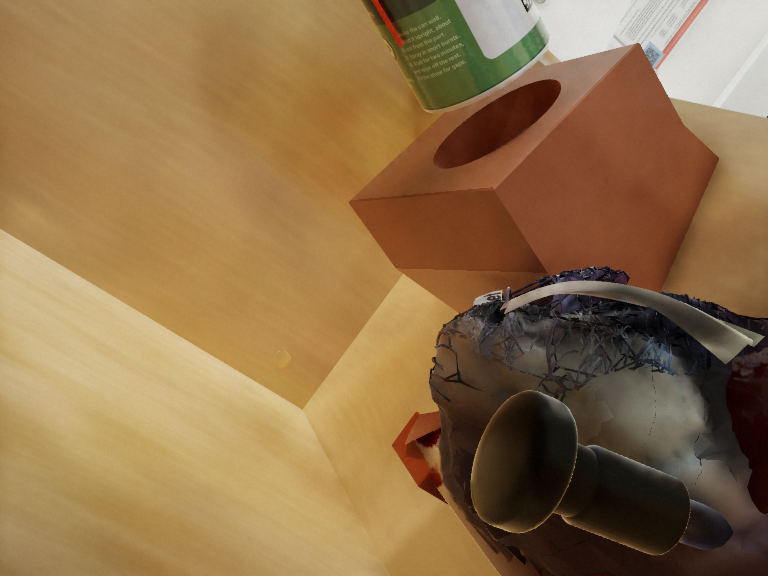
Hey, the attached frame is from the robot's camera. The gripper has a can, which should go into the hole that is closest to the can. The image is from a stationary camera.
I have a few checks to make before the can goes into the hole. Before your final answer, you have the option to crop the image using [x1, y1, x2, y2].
[350, 0, 670, 320]
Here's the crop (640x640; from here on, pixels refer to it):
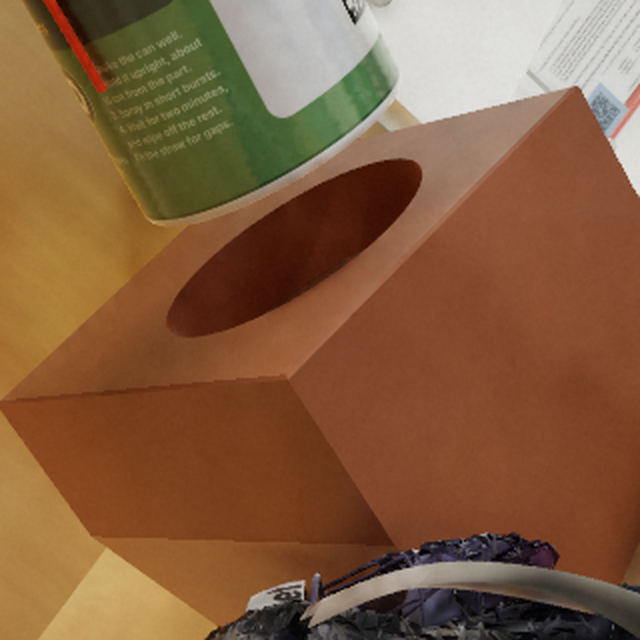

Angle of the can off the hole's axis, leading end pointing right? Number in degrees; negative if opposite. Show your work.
Leading end at (274, 151)
30 mm back along its center line: (211, 33)
If it were straight, that would be at (204, 37)
The difference has a component of 8.1 px right
At about 4.66 px/mm, that's 8.1 / 4.66 = 1.7 mm
Its rear end leans asin(1.7 / 30) = 3° that way, so its leading end points left
=> -3

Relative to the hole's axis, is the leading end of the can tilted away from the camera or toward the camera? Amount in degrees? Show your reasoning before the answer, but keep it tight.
If it were straight, the can would be seen about 76° from end-on
It's seen about 75° from end-on
Its rear end leans 76 - 75 = 1° toward the camera, so its leading end points away from the camera
=> Away, 1°

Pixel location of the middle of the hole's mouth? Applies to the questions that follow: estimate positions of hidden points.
(291, 246)

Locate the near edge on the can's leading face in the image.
(296, 184)

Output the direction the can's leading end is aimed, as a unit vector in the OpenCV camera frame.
[0.50, 0.77, 0.39]

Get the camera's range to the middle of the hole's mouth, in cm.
45.5 cm

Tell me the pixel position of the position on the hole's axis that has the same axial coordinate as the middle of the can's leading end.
(243, 171)

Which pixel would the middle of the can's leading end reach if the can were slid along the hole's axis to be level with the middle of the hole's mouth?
(320, 226)

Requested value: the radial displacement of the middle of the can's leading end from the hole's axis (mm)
8.1 mm
